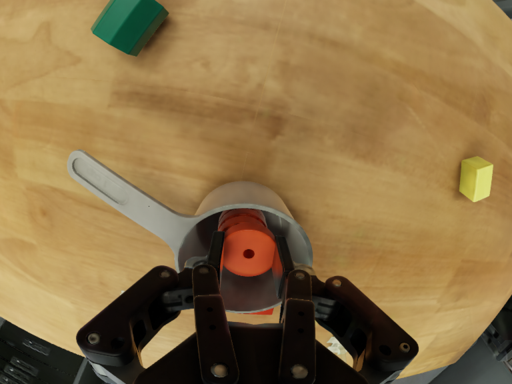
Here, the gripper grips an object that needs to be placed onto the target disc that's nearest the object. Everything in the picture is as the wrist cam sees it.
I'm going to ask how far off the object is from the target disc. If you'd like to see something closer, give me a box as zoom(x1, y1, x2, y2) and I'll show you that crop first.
zoom(170, 190, 300, 320)
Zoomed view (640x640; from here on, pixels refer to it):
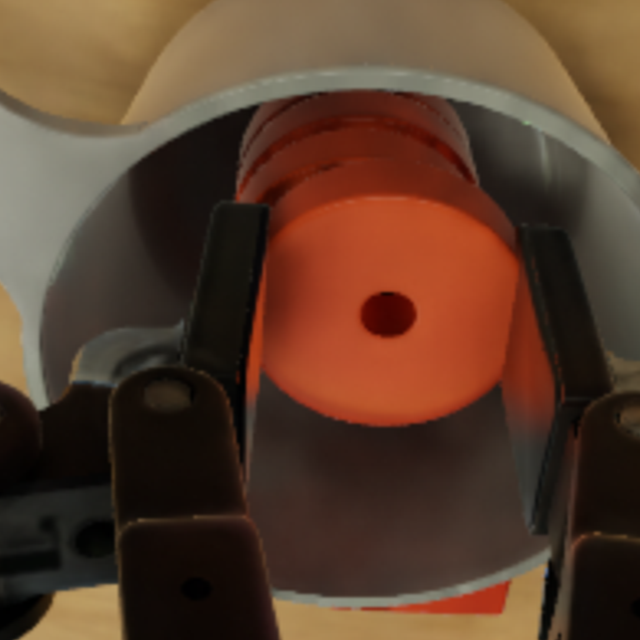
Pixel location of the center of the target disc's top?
(359, 274)
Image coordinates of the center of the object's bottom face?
(385, 276)
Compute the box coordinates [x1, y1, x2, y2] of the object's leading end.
[247, 156, 523, 382]
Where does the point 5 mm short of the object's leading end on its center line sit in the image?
(386, 297)
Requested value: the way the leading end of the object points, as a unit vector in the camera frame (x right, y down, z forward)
[-0.04, -0.38, 0.92]
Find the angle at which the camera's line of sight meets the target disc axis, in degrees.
34 degrees
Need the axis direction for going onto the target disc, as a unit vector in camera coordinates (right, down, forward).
[-0.06, -0.37, 0.93]
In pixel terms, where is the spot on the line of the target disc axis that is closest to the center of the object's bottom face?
(359, 304)
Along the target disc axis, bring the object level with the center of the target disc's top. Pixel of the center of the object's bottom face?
(384, 246)
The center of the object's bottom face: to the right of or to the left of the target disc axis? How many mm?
right, 3.7 mm
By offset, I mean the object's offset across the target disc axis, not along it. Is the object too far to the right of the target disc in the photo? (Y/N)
Y
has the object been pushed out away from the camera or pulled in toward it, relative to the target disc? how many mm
pulled in toward the camera, 4.6 mm
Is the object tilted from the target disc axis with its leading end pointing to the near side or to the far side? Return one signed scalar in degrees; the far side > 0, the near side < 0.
-1
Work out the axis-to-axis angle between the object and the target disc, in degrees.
2 degrees
